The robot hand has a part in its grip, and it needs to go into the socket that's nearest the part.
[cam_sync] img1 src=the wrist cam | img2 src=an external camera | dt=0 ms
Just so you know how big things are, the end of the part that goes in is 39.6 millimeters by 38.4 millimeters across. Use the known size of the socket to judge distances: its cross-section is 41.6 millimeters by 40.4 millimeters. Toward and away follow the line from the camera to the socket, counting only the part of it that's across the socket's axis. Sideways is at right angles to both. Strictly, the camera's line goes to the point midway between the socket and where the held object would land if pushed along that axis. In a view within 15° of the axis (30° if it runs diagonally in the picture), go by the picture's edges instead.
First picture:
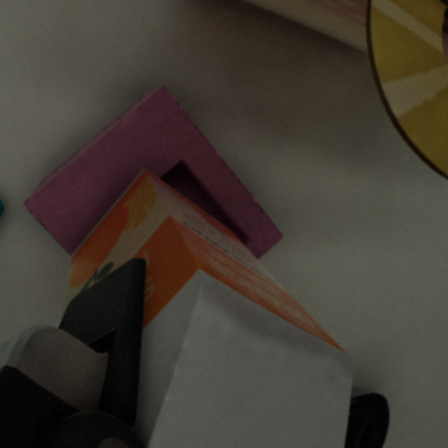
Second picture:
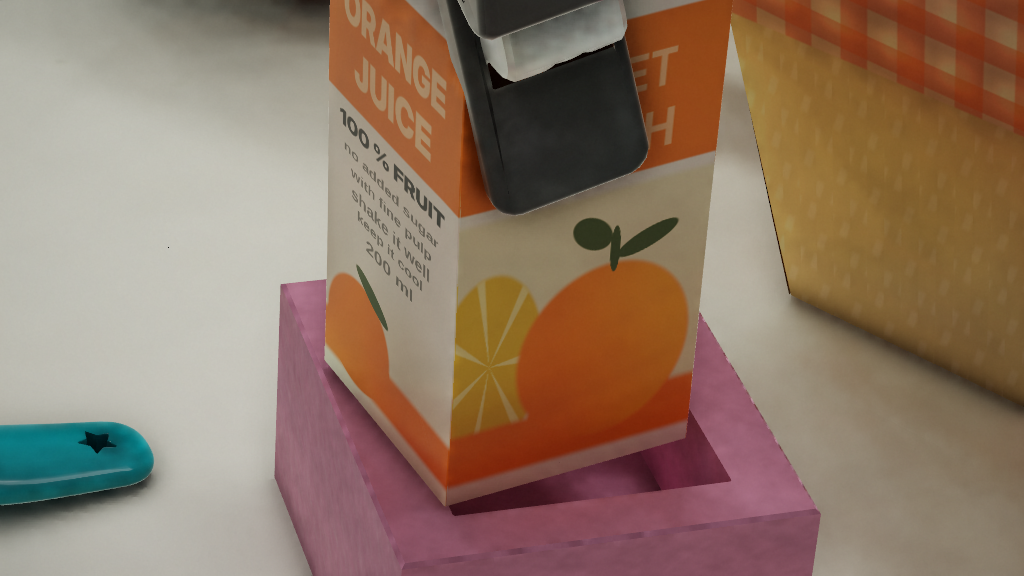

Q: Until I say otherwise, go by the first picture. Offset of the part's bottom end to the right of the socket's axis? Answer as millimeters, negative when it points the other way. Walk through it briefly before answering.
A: Leading end at [151, 243], socket at [172, 239]
Gap along the axis ≈ 1.1 mm
Pushed straight in, it lands at [151, 242]
Its miss has a component of 20.6 px left
Scale that way ≈ 2.93 px/mm
Offset = 20.6 / 2.93 = 7.0 mm
Answer: -7.0
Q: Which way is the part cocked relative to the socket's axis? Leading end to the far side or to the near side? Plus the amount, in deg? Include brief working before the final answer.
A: If it were straight, the part would be seen about 22° from end-on
It's seen about 24° from end-on
Its tail end leans 24 - 22 = 2° to the far side, so its leading end points to the near side
Answer: 2° to the near side
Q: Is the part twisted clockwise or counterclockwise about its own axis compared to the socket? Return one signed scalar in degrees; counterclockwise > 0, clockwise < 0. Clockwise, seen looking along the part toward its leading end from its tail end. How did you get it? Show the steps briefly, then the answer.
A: Across its leading end, its midline runs from [116, 284] to [187, 198]
Matched to the socket, that would run from [107, 277] to [196, 206]
So it's rolled about 12° counterclockwise
Answer: 12
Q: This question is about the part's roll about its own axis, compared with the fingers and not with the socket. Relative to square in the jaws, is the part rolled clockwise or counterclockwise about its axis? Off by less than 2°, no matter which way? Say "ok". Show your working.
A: Across its leading end, its midline runs from [116, 284] to [187, 198]
Square in the fingers, that would run from [110, 279] to [194, 203]
So it's rolled about 8° counterclockwise
Answer: counterclockwise
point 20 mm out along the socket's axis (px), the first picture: [184, 262]
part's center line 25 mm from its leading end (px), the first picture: [163, 276]
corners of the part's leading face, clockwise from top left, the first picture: [142, 165], [229, 228], [159, 310], [71, 254]
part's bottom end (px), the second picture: [503, 398]
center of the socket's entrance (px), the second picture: [550, 416]
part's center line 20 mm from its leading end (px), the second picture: [511, 285]
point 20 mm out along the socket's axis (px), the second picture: [560, 302]
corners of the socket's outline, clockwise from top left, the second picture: [377, 354], [641, 324], [731, 481], [450, 517]
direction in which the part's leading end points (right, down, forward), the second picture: [-0.06, 0.82, 0.57]
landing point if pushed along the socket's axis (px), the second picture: [502, 404]
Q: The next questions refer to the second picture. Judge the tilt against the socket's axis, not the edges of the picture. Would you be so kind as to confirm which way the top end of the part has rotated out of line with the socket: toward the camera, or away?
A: Toward
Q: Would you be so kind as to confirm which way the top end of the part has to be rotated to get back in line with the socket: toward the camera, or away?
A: Away
